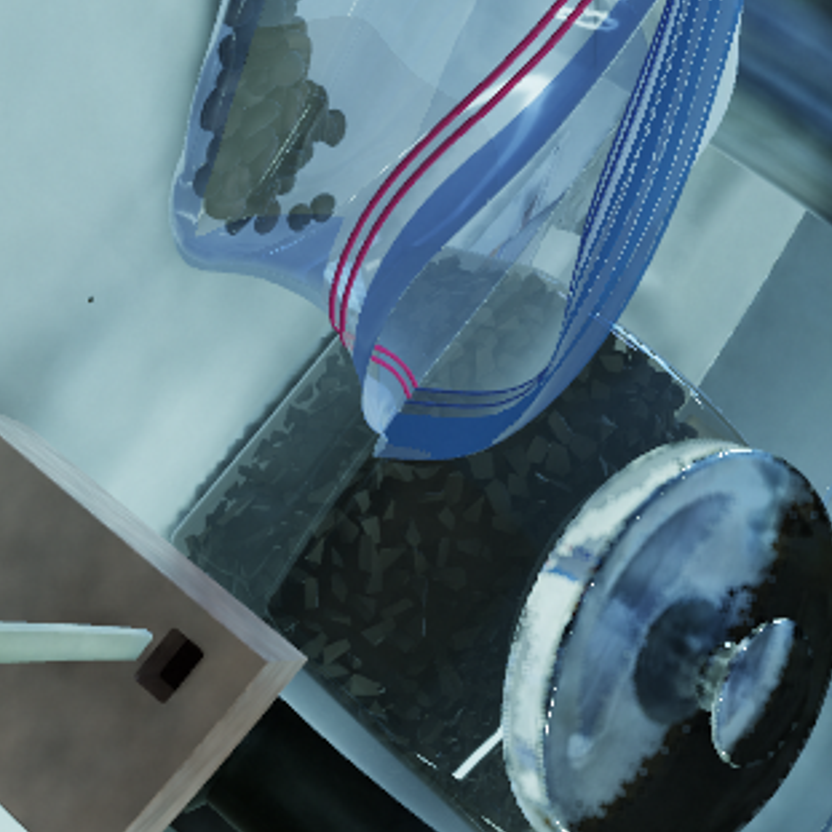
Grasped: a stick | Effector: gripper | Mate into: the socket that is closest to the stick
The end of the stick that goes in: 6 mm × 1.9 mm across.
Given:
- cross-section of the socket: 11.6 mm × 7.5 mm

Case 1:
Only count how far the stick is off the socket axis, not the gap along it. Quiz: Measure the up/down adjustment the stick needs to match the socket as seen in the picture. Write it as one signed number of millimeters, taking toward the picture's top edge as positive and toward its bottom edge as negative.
-4 mm
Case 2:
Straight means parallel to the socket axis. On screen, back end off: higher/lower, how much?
Lower, 2°
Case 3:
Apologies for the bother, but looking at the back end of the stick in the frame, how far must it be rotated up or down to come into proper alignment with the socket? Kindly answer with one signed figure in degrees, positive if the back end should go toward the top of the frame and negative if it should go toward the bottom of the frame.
+2°
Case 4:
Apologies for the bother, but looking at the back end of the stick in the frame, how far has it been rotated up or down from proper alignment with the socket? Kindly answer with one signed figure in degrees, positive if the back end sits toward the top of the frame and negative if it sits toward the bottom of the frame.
-2°
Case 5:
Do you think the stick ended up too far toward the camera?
No
